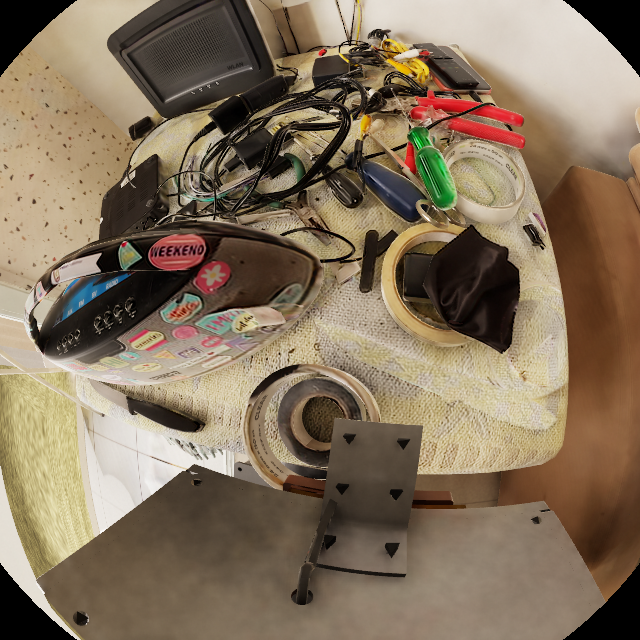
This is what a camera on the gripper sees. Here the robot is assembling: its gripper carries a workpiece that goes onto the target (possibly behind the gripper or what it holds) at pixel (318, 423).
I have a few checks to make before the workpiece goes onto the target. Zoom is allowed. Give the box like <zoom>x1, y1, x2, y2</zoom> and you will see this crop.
<zoom>220, 360, 390, 530</zoom>
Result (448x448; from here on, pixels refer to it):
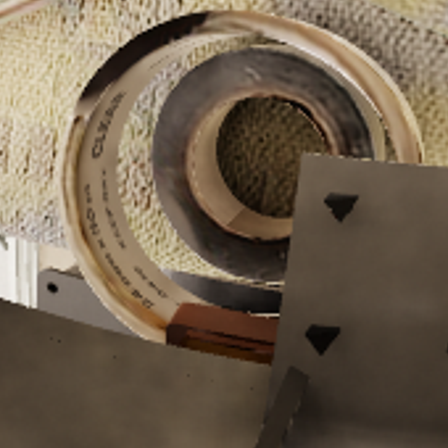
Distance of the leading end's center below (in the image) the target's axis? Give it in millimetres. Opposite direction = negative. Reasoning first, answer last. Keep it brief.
Leading end at (254, 175), target at (259, 167)
Gap along the axis ≈ 8.2 mm
Pushed straight on, it lands at (261, 170)
Its miss has a component of 2.7 px toward the bottom of the picture
Scale that way ≈ 3.33 px/mm
Offset = 2.7 / 3.33 = 0.8 mm
Final answer: 0.8
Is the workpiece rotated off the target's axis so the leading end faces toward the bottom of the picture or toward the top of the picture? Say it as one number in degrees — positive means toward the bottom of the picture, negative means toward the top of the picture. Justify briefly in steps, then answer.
Leading end at (254, 175)
20 mm back along its center line: (237, 186)
If it were straight, that would be at (236, 189)
The difference has a component of 3.7 px toward the top of the picture
At about 3.78 px/mm, that's 3.7 / 3.78 = 1.0 mm
Its tail end leans asin(1.0 / 20) = 3° that way, so its leading end points toward the bottom of the picture
Final answer: 3
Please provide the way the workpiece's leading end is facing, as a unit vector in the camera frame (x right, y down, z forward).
[0.21, 0.24, 0.95]
